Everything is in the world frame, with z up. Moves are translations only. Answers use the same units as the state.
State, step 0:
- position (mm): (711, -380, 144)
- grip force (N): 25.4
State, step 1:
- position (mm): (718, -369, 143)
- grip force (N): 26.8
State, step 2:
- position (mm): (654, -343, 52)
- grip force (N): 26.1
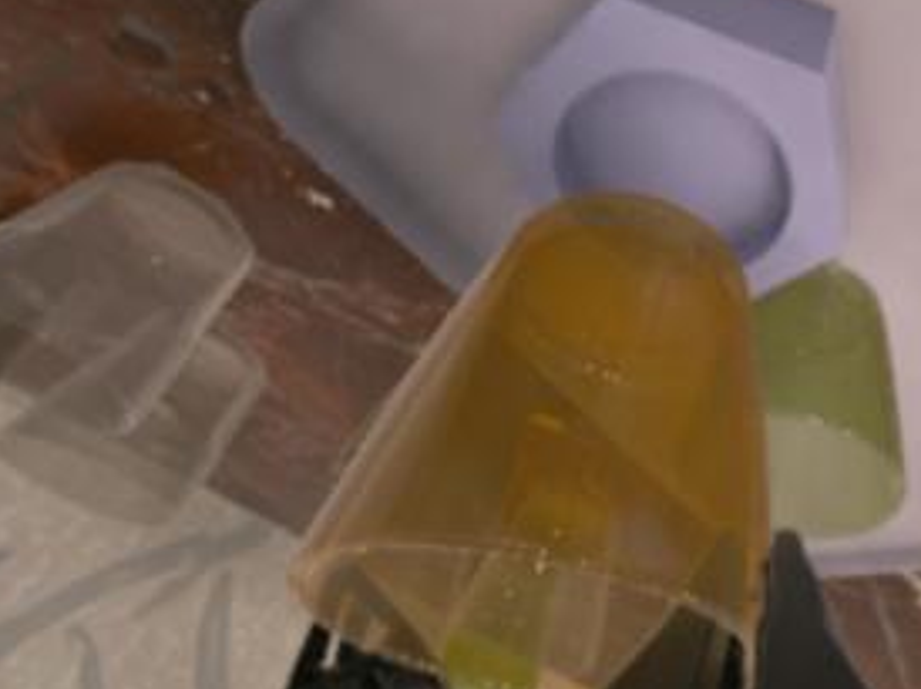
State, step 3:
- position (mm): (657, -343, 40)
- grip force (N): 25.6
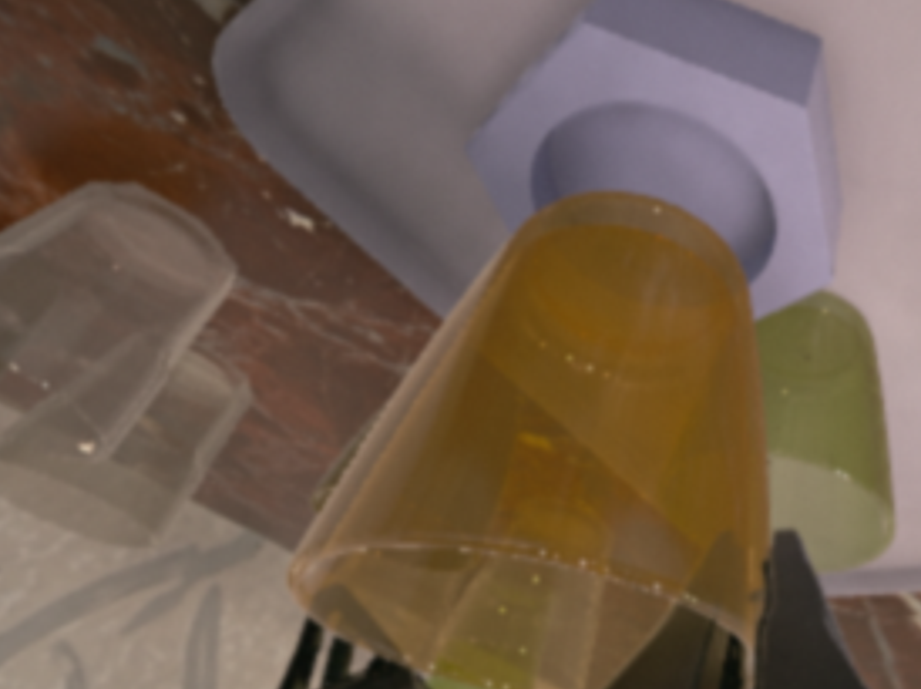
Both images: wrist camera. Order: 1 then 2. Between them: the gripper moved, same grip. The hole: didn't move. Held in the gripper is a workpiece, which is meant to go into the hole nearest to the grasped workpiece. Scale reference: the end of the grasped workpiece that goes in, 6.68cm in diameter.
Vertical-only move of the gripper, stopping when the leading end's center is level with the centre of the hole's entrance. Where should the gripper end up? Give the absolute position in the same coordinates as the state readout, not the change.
(657, -343, 21)
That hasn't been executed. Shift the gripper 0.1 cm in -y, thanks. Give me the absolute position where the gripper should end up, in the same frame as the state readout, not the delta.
(657, -344, 40)
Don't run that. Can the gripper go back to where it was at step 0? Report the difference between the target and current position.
(54, -37, 104)
